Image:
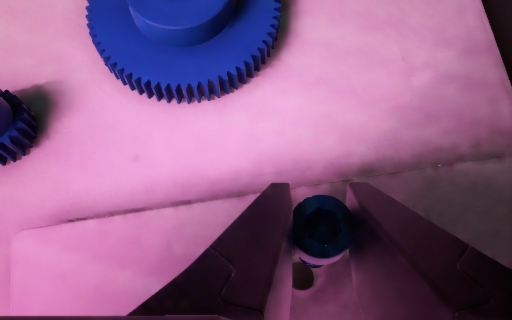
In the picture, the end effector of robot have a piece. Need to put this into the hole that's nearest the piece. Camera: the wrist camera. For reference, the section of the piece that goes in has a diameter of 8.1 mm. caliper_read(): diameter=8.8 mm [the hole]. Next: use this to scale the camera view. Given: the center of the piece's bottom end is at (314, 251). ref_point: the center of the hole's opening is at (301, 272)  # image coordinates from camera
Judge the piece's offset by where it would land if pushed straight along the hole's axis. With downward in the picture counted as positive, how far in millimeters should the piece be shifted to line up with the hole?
+4 mm
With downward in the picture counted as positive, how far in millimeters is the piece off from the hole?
-4 mm
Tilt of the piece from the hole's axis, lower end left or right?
right
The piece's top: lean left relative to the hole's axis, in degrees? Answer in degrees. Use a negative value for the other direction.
+2
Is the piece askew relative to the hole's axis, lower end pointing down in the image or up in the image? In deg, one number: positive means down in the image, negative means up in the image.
+1
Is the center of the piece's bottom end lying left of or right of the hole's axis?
right
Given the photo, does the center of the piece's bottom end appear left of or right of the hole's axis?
right
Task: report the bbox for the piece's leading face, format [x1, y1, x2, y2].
[297, 234, 330, 268]
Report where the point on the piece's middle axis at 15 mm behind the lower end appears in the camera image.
(317, 239)
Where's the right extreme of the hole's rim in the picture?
(318, 272)
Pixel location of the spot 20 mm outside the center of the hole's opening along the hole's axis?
(307, 260)
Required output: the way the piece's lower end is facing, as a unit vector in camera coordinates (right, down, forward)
[0.05, 0.34, 0.94]
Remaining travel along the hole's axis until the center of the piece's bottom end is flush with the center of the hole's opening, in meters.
Can't tell exactly when looking along the axis: probably 0.006 to 0.020 m. A look from the side would help.
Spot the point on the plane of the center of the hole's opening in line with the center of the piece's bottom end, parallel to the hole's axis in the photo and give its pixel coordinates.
(310, 257)
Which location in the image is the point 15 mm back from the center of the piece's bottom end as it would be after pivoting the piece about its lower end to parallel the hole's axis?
(320, 240)
